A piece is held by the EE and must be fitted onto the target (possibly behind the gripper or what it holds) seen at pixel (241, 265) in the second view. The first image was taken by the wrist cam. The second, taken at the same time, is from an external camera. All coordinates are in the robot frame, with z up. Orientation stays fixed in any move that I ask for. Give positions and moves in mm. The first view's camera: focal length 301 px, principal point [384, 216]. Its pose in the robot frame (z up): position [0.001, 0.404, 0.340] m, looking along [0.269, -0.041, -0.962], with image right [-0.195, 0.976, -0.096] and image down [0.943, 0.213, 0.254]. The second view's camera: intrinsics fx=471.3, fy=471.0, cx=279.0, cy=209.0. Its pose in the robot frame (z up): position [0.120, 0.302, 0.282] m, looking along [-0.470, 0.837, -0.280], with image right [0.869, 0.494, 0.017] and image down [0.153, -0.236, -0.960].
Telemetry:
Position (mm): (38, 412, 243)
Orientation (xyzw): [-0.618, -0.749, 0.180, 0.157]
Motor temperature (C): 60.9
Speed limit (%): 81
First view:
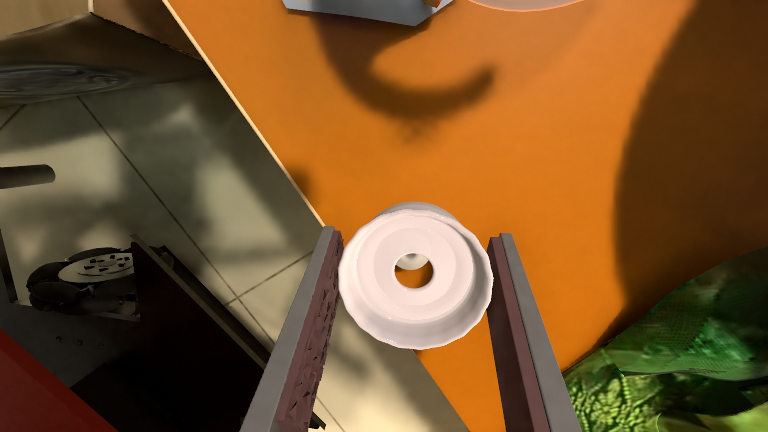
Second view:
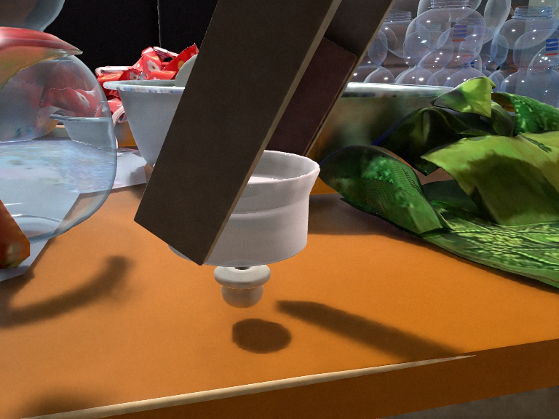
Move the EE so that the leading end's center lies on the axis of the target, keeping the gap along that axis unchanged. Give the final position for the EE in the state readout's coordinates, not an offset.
(40, 411, 243)
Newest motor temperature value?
60.9 C
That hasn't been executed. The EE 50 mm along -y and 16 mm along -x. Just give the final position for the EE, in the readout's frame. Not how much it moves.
(22, 362, 243)
